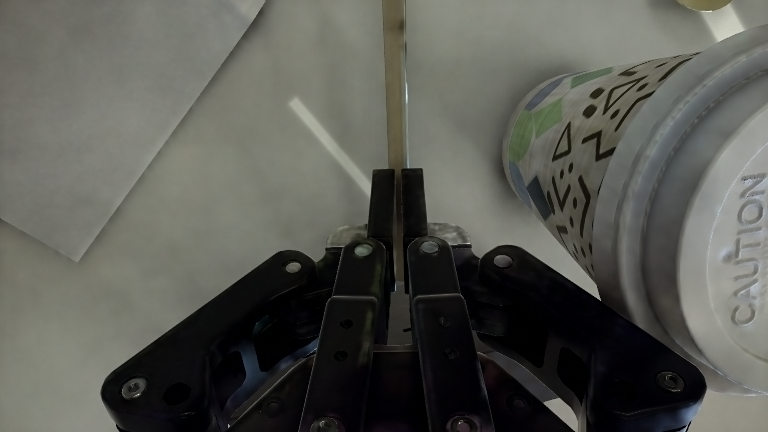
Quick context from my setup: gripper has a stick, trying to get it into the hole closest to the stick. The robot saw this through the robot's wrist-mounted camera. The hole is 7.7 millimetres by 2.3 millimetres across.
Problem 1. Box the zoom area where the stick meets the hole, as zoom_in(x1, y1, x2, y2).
zoom_in(340, 190, 500, 350)
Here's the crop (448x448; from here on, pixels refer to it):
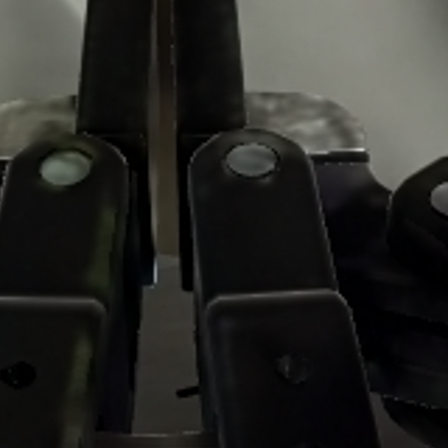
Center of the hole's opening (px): x=205, y=387
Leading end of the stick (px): x=173, y=254
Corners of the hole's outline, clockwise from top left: x=174, y=391, x=232, y=376, x=236, y=384, x=178, y=399
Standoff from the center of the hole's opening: 17.9 mm
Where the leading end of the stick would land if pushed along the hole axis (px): x=198, y=381
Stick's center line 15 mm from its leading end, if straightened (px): x=152, y=143

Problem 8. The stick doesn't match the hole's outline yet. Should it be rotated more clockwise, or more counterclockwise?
It should be rotated more counterclockwise.

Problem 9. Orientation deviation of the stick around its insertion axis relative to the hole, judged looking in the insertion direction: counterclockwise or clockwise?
clockwise

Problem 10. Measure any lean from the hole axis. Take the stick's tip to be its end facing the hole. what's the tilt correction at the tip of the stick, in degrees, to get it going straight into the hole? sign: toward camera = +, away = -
+6°

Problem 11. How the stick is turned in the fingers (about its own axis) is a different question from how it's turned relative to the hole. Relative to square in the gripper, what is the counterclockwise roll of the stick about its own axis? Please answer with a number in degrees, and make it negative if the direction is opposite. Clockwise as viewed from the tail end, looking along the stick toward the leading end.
-20
